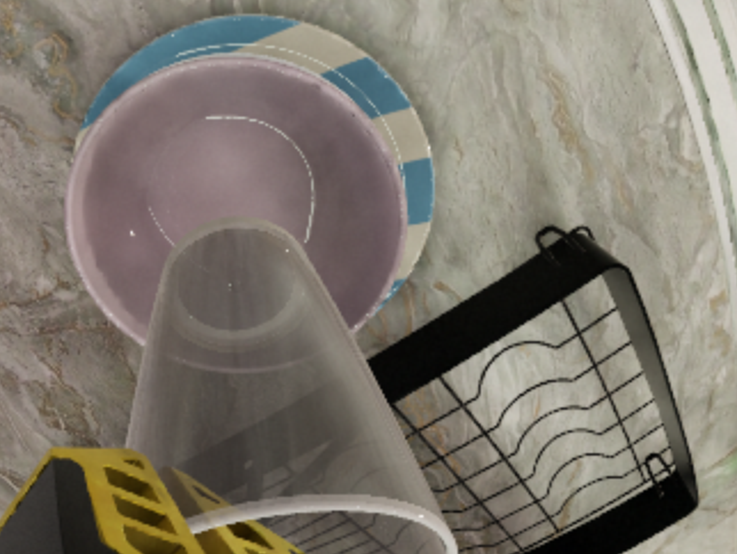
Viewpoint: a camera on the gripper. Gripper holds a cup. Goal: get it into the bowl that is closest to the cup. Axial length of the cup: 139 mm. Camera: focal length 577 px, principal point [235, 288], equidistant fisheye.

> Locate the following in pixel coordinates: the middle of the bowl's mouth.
[232, 235]
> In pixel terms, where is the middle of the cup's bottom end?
[236, 281]
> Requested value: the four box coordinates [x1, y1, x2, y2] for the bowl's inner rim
[70, 67, 400, 369]
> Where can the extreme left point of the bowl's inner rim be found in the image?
[70, 211]
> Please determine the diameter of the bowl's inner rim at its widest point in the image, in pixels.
331 px
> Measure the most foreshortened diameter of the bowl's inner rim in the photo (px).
301 px
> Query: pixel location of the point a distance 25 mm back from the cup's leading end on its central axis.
[241, 317]
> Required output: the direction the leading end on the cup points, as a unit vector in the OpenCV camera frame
[-0.08, -0.55, 0.83]
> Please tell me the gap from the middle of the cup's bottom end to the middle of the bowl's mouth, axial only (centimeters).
2.22 cm
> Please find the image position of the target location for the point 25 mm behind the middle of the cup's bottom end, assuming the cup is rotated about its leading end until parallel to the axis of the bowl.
[231, 314]
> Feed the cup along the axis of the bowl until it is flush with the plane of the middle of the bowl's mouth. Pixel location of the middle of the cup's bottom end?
[239, 257]
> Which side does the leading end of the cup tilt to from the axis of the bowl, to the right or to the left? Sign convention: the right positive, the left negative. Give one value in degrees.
-9
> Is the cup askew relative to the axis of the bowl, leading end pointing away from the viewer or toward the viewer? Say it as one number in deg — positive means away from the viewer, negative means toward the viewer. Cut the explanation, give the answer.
-3
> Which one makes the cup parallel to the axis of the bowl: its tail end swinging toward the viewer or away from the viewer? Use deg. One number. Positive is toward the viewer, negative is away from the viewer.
3
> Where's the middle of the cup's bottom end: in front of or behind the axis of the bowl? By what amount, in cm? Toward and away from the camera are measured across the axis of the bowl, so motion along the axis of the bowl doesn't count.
Behind, 0.99 cm
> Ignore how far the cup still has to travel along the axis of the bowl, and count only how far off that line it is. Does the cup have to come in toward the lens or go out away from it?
in
